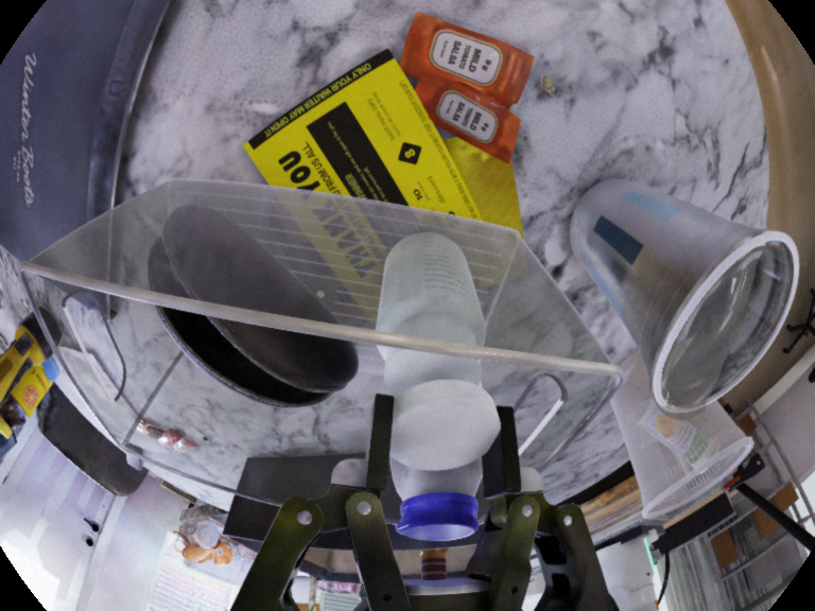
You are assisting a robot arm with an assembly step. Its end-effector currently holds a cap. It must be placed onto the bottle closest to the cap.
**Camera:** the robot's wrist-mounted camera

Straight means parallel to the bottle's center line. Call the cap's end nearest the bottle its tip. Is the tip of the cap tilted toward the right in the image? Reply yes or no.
no
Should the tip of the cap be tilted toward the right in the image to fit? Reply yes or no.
yes
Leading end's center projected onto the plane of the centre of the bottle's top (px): [438, 398]
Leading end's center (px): [440, 419]
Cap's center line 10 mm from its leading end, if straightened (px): [442, 439]
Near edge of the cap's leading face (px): [437, 379]
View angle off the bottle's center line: 47°
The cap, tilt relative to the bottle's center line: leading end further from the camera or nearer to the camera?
Further
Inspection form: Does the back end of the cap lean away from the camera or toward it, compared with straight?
The back end leans 5° toward the camera.
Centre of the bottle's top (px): [433, 378]
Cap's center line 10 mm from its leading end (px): [443, 438]
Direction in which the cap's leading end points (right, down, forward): [-0.04, -0.48, 0.88]
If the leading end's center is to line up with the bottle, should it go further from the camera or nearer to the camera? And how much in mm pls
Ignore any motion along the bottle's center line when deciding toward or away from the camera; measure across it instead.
Nearer, 13.5 mm
